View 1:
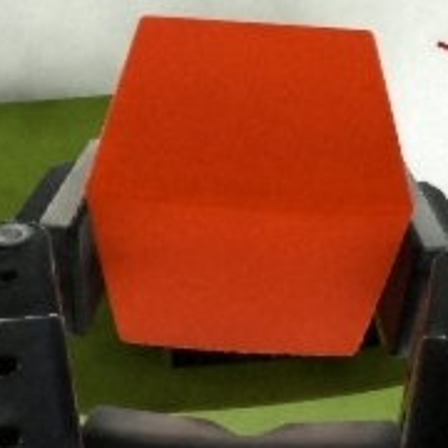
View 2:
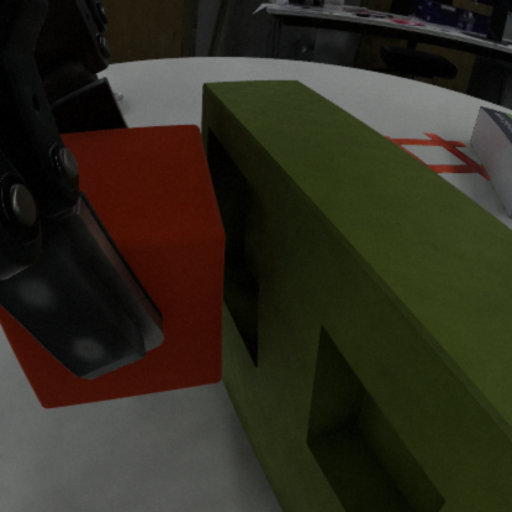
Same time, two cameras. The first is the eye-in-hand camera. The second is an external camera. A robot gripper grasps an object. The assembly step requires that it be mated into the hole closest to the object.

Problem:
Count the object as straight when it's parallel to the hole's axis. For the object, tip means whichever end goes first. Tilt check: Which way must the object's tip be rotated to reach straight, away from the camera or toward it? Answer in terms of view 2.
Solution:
The tip must be rotated 4° away from the camera.
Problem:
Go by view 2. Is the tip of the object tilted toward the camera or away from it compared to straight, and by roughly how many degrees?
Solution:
Toward the camera, 4°
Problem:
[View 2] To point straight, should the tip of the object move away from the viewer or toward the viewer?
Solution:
away
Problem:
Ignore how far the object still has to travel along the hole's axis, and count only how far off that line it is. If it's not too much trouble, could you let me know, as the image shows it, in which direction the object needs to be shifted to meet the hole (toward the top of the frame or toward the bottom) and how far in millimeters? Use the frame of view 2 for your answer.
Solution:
Toward the top of the frame, 1.2 mm
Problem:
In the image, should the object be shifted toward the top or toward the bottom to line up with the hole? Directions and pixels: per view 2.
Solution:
Toward the top
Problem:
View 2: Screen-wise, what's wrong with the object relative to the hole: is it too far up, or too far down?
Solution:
It's too far down on the screen.
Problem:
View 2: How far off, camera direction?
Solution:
6.2 mm too close to the camera.
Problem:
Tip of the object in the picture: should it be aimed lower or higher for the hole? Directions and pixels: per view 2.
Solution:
higher
